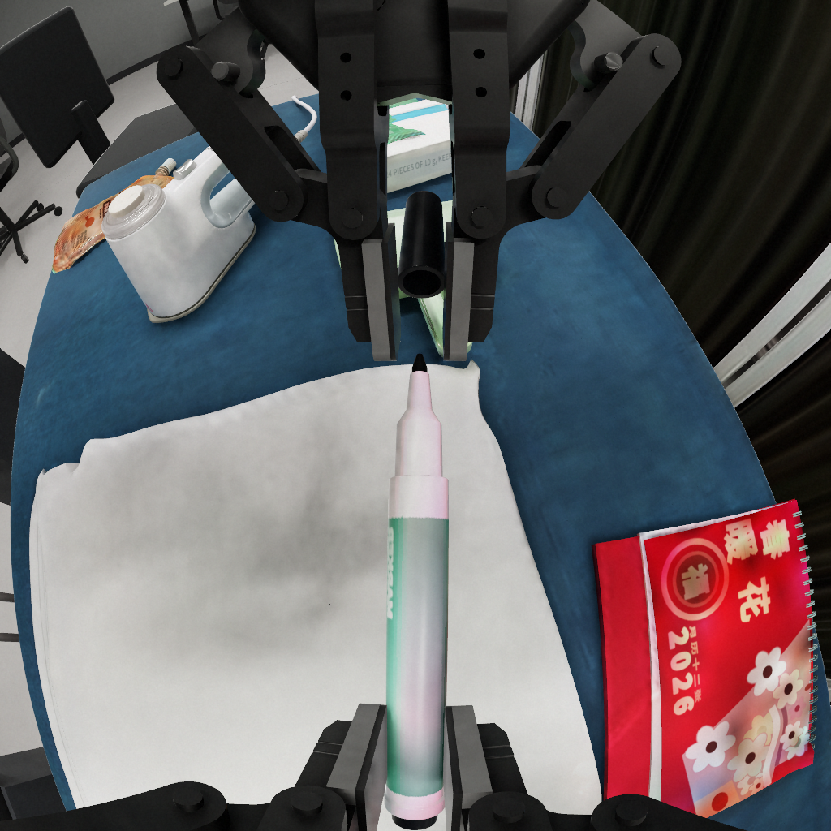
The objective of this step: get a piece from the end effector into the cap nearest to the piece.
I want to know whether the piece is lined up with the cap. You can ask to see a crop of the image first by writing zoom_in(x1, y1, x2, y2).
zoom_in(270, 200, 540, 470)
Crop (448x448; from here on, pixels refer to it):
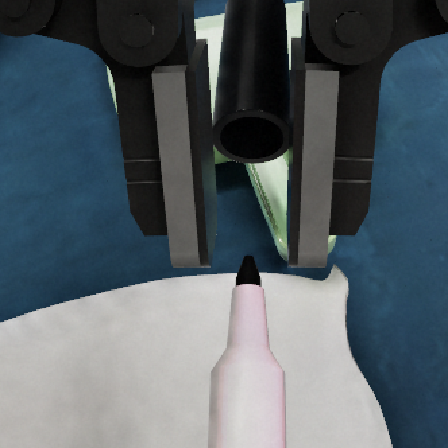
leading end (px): (248, 257)
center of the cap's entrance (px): (251, 138)
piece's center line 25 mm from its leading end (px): (247, 405)
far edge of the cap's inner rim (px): (251, 158)
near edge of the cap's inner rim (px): (252, 116)
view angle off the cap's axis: 48 degrees
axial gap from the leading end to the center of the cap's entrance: 31.1 mm
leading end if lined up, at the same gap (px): (247, 273)
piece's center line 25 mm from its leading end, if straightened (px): (244, 399)
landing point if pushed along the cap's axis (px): (252, 120)
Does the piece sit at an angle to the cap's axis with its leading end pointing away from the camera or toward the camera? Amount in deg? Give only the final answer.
toward, 7 degrees
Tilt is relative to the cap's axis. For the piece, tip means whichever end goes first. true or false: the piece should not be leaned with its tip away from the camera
false
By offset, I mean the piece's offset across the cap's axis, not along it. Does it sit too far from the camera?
No.
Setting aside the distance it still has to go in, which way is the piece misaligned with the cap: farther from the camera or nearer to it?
Nearer
